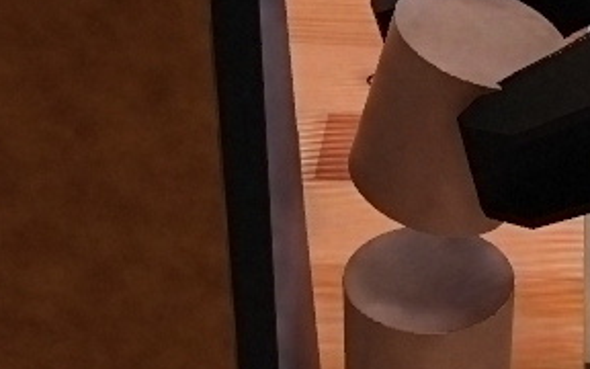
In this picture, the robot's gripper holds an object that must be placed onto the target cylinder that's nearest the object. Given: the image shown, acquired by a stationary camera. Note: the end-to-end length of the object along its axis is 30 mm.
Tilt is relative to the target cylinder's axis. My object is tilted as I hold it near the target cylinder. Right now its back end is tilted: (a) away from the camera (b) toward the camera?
b
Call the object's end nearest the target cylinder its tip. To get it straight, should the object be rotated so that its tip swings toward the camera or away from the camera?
Toward the camera
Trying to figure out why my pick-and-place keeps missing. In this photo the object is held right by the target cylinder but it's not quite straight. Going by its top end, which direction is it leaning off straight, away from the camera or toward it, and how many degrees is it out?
Toward the camera, 1.6°
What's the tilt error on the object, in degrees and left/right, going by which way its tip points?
15.0° left
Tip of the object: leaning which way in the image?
Left
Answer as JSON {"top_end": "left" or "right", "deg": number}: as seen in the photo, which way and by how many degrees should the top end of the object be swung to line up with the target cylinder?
{"top_end": "left", "deg": 15.0}
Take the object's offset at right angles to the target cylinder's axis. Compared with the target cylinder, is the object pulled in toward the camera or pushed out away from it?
Pushed out
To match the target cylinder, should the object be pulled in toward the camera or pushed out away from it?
Pulled in
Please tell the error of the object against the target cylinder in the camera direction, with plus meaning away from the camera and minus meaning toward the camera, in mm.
+6 mm
